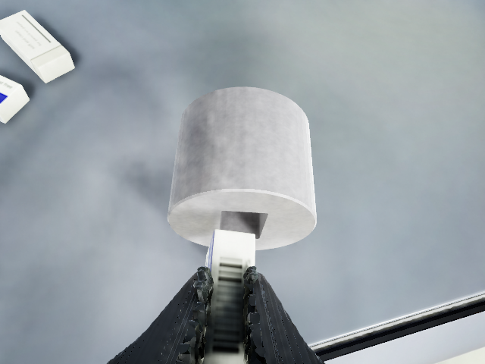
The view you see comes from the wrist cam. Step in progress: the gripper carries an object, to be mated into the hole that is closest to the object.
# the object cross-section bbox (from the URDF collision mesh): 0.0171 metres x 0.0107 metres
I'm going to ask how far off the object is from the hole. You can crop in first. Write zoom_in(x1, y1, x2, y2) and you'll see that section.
zoom_in(60, 104, 320, 364)
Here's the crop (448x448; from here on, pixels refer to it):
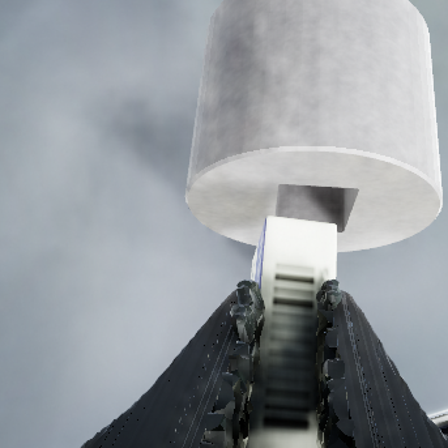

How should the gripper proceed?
Swing the object's back end 4° away from the camera, pivoting on its leading end. Turn it 6° counterclockwise, as seen from its back end. Move the object 3 mm right and 7 mm away from the camera. Then slide it straight in.

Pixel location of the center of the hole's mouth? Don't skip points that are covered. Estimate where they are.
(313, 210)

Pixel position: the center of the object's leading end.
(292, 241)

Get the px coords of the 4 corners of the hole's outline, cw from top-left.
(278, 183), (359, 188), (343, 232), (273, 228)

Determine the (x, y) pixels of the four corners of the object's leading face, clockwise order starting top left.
(266, 213), (337, 222), (315, 266), (252, 258)

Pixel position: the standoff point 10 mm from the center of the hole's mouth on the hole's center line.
(312, 266)

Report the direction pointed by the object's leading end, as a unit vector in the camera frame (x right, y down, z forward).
[0.04, -0.83, 0.55]

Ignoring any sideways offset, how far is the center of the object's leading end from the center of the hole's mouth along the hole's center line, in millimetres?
8 mm

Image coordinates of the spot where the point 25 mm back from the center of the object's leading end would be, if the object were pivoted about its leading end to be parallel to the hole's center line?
(285, 413)

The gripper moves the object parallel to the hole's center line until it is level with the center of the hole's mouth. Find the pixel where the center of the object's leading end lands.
(294, 193)
